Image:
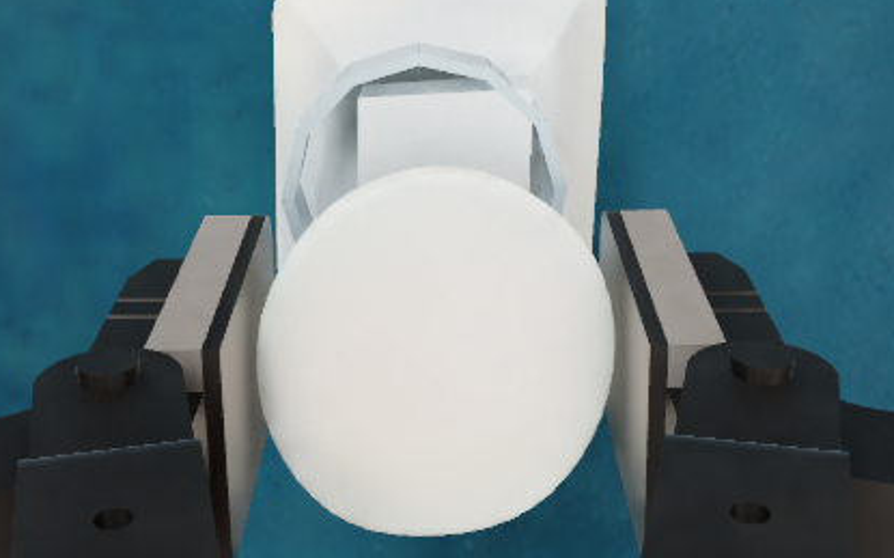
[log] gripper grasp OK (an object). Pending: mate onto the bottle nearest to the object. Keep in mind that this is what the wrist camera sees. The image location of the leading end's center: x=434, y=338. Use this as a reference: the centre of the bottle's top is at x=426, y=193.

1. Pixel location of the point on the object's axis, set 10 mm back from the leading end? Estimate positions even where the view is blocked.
x=435, y=355
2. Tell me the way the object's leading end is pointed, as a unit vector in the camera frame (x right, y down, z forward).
[0.00, -0.03, 1.00]
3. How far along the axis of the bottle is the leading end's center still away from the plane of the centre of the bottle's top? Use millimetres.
Unclear from nearly end-on: roughly 7 to 25 mm. A look from the side would settle it.
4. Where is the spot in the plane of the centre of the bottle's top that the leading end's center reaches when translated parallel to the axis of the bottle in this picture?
x=432, y=309
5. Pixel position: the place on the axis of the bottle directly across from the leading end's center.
x=428, y=214
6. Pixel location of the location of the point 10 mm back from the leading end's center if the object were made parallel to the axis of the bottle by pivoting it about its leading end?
x=437, y=368
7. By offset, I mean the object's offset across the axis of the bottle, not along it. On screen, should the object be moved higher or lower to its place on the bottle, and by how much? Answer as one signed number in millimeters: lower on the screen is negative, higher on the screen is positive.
+13.6 mm
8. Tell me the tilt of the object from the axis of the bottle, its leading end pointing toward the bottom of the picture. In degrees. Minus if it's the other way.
8
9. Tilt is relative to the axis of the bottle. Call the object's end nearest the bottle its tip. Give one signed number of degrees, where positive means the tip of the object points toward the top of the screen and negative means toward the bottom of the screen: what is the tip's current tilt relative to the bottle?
-8
